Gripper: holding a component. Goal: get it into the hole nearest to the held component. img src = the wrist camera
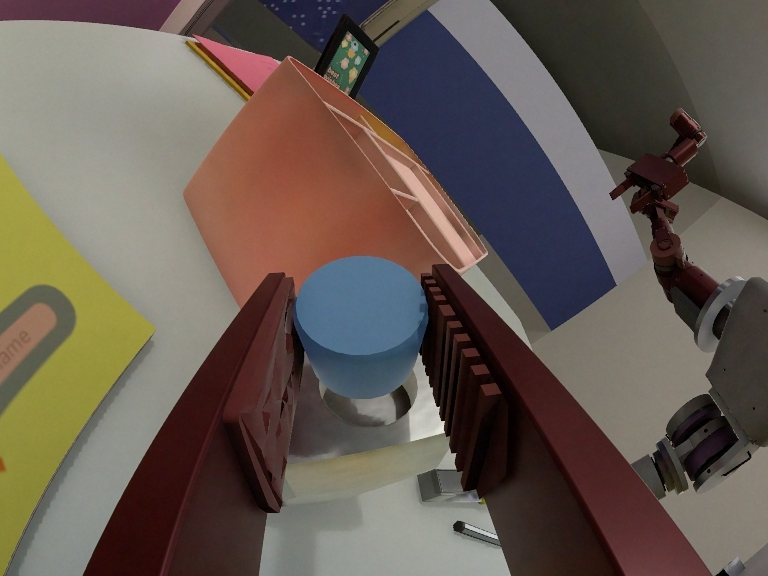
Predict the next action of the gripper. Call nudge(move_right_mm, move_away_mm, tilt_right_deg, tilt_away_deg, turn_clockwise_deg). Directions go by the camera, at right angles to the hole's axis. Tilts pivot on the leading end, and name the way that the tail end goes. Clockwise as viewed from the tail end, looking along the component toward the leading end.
nudge(2.0, 1.5, 3, 7, 0)
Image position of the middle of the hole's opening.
[368, 383]
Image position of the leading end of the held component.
[363, 355]
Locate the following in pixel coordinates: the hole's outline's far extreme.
[371, 345]
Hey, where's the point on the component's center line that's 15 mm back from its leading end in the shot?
[361, 317]
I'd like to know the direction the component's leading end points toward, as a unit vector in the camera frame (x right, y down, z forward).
[-0.02, 0.68, 0.73]
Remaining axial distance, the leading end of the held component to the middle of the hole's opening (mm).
14.7 mm
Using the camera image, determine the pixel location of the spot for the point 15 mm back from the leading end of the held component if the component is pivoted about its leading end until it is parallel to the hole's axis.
[366, 312]
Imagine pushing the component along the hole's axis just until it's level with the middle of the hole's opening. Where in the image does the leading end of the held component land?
[361, 386]
